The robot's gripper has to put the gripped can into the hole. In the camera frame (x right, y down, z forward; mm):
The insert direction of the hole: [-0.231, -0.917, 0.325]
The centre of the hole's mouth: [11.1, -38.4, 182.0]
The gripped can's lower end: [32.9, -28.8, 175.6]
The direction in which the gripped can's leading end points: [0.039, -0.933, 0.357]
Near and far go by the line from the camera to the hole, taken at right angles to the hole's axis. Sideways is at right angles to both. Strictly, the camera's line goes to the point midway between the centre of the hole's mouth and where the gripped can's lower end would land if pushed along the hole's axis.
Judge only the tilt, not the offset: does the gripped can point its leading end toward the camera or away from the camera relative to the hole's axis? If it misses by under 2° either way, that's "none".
away
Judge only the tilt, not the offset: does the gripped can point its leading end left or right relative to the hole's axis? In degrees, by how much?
right, 15°
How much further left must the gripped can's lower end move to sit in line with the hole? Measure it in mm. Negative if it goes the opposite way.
18.8
